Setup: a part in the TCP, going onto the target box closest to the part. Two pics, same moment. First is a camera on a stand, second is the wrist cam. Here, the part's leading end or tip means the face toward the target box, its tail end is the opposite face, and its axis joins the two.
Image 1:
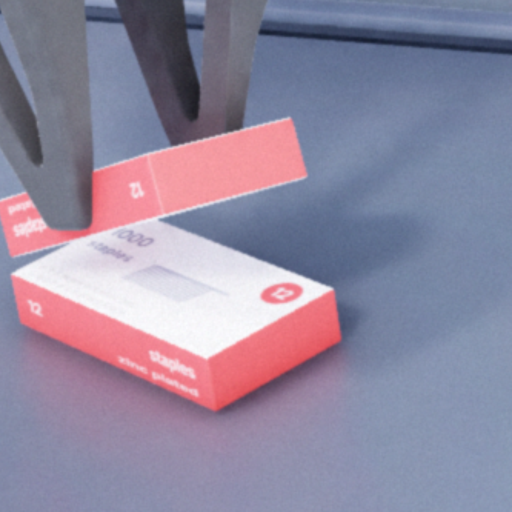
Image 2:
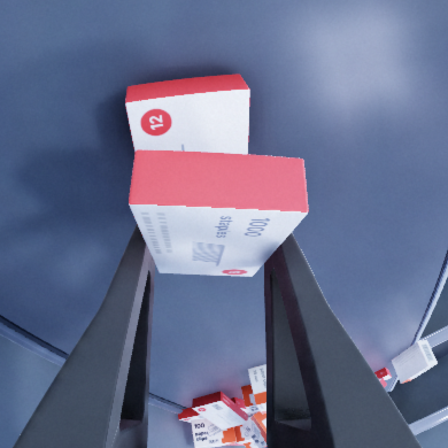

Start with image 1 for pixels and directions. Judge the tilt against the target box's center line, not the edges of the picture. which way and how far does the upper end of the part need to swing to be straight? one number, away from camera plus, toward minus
-26.3°
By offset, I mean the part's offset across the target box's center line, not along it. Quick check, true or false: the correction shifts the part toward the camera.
False
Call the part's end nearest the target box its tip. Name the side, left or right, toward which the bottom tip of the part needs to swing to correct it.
left
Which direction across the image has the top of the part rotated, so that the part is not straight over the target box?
Left
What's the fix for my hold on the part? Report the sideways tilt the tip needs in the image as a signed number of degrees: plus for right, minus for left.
-5.4°
